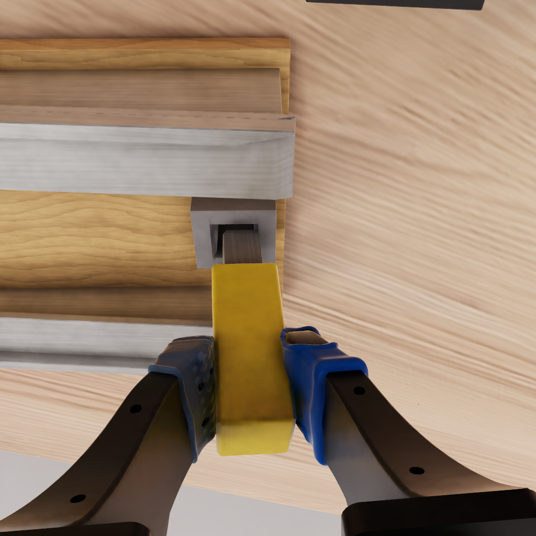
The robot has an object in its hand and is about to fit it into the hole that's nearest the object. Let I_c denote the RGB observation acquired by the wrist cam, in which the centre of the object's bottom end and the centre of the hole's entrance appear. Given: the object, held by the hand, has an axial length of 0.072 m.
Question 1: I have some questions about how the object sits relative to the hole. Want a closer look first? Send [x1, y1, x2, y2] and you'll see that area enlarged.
[150, 170, 330, 350]
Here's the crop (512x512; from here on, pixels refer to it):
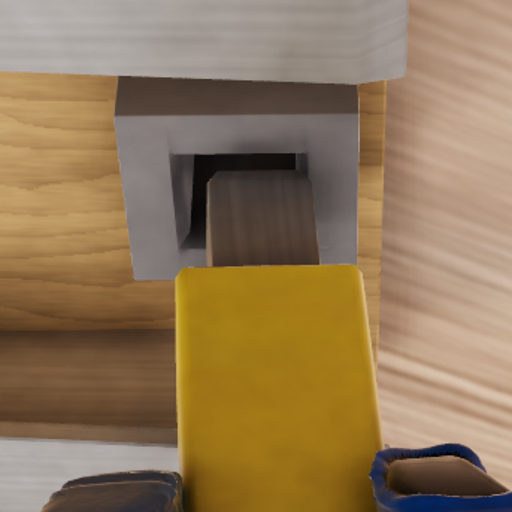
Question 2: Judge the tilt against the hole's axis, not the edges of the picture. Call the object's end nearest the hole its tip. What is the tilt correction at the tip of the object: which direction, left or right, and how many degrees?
Right, 4°
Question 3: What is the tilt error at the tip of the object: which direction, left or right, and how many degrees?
Left, 4°
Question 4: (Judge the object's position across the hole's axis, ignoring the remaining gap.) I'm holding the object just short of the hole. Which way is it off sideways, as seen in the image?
Right.
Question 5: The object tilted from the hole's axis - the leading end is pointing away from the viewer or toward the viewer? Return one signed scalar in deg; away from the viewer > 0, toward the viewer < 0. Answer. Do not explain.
-1
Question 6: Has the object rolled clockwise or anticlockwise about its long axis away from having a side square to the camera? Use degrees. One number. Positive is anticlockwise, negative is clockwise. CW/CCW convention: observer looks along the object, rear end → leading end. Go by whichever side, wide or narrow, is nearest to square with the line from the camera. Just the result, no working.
-5
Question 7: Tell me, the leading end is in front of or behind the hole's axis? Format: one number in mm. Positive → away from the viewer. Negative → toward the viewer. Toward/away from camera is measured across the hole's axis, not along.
-2.1
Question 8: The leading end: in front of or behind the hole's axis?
in front
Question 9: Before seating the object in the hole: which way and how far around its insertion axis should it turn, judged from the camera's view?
counterclockwise 4°
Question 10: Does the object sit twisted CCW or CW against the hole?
It sits twisted 4° CW.
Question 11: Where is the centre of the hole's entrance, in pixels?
[241, 202]
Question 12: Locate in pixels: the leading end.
[256, 198]
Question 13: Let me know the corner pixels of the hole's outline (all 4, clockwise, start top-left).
[173, 157], [303, 155], [305, 244], [182, 246]
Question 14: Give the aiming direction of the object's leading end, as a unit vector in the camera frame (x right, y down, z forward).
[-0.09, -0.75, 0.66]
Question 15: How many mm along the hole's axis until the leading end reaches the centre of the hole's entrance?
1.4 mm
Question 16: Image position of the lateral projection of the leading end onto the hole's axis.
[241, 210]
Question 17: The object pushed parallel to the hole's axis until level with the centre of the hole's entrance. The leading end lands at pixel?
[256, 190]
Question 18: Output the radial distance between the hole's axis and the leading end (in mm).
2.8
